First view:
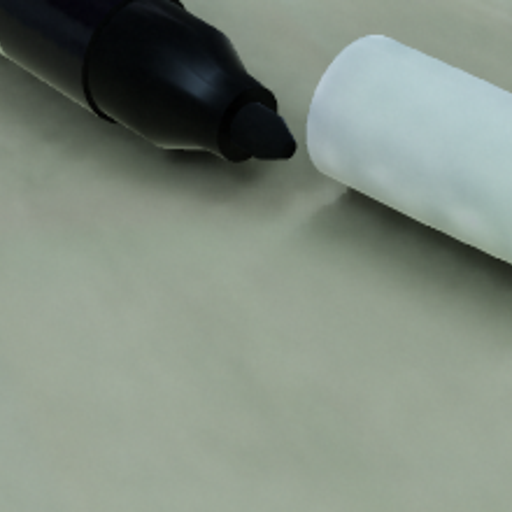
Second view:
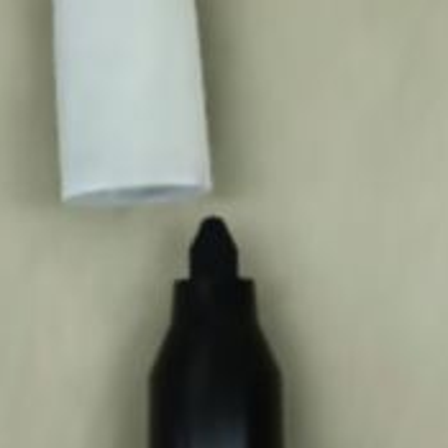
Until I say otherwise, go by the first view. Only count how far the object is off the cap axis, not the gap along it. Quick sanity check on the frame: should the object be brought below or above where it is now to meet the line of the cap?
Above
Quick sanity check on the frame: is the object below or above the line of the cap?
Below
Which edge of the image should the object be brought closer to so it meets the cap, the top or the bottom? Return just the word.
top
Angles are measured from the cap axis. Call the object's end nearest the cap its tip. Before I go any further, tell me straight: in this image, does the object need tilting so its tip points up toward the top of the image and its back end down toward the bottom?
Yes
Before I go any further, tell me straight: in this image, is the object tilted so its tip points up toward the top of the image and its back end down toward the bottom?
No
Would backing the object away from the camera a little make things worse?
No
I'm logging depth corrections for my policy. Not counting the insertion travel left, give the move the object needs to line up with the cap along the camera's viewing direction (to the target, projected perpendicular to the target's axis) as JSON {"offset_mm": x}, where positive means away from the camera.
{"offset_mm": 3}
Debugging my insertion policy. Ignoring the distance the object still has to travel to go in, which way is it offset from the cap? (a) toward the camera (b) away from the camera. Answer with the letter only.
a
